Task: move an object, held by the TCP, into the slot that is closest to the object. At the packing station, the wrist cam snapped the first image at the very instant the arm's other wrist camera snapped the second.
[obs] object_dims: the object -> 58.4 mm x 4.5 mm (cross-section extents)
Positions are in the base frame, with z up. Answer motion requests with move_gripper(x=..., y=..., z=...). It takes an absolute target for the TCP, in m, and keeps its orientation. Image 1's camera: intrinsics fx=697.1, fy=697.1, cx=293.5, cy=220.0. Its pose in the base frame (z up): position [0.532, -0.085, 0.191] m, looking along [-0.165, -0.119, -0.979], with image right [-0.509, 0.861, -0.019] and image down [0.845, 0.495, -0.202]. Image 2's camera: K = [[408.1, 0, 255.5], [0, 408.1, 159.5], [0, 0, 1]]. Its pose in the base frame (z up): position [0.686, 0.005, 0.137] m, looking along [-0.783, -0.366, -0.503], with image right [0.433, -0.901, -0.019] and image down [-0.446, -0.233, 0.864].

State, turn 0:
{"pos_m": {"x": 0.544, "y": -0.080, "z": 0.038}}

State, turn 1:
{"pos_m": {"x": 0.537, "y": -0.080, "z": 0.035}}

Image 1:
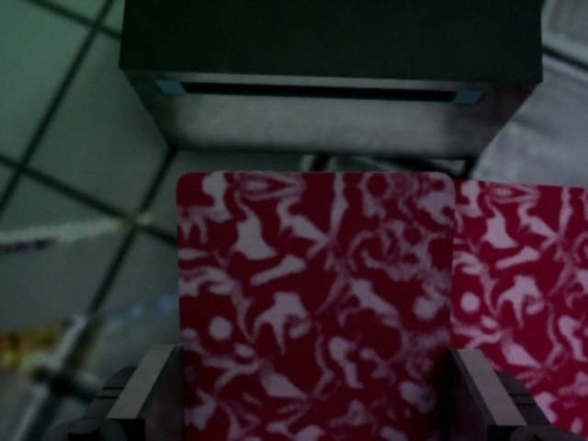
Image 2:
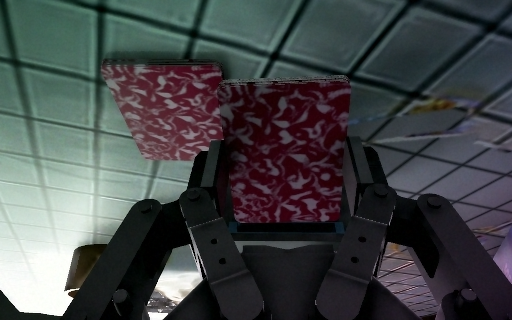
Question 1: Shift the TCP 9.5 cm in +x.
move_gripper(x=0.632, y=-0.080, z=0.035)
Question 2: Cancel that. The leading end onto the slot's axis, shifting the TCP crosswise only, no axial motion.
move_gripper(x=0.537, y=-0.080, z=0.033)
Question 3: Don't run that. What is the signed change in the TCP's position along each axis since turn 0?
{"x": -0.007, "y": 0.000, "z": -0.003}
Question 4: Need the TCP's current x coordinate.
0.537
